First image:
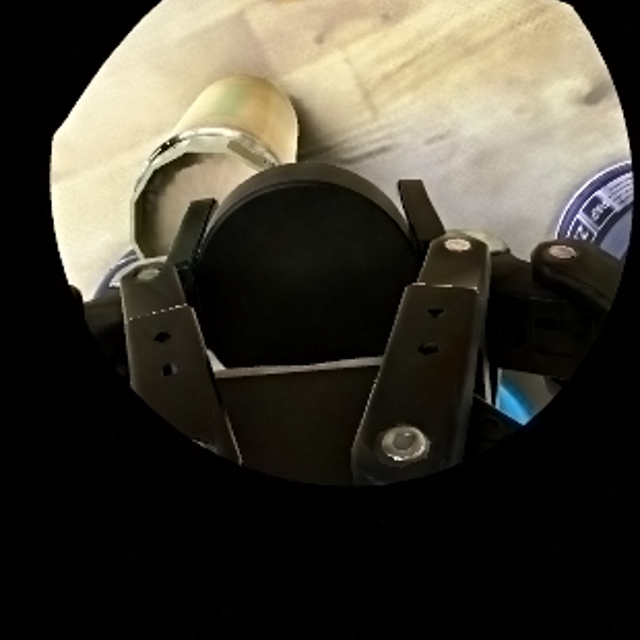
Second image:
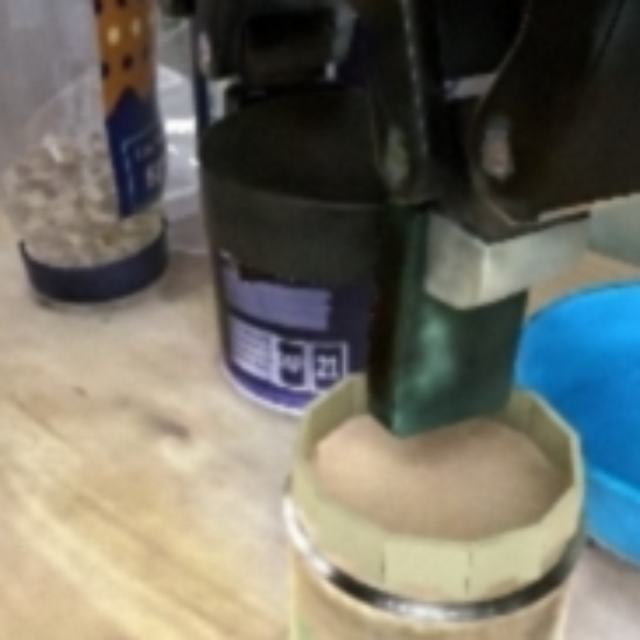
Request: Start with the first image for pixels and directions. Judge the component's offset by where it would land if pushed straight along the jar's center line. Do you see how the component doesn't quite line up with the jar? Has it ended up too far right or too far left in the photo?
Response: It's ended up too far right.
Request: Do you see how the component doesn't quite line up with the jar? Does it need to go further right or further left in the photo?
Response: It needs to go further left.
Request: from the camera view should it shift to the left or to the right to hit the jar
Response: to the left
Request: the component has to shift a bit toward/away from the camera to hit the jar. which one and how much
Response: away, 8 mm
